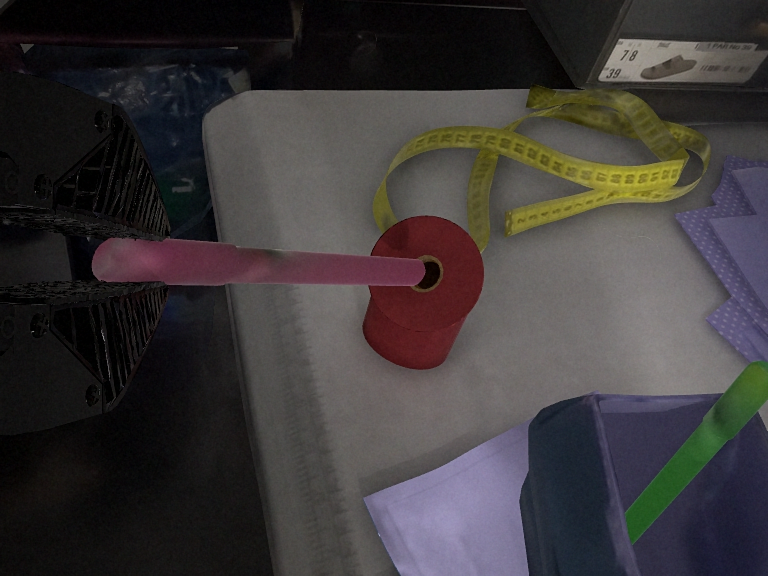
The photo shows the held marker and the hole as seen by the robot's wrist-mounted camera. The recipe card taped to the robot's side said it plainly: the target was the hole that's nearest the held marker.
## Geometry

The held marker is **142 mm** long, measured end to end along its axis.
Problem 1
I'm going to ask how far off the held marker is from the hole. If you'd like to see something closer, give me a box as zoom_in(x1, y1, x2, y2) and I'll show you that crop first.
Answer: zoom_in(380, 210, 490, 320)
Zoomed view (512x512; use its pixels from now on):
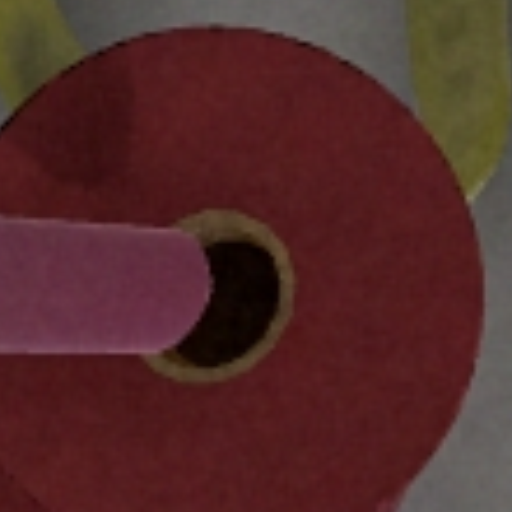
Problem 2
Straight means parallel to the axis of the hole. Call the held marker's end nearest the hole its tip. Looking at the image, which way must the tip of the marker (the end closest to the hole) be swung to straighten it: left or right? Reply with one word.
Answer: left
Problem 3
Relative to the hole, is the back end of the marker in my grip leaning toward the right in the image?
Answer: No
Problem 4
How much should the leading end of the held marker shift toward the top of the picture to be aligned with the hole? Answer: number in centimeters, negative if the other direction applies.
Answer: -0.03
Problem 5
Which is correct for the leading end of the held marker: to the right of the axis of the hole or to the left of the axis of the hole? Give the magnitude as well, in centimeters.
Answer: 0.18 cm left
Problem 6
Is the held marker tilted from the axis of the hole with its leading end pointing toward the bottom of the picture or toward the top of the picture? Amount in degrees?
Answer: 1° down
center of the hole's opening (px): (209, 297)
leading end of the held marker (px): (180, 290)
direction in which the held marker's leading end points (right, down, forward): [0.60, 0.01, 0.80]
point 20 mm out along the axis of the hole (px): (198, 292)
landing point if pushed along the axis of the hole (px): (190, 294)
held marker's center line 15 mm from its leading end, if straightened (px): (170, 285)
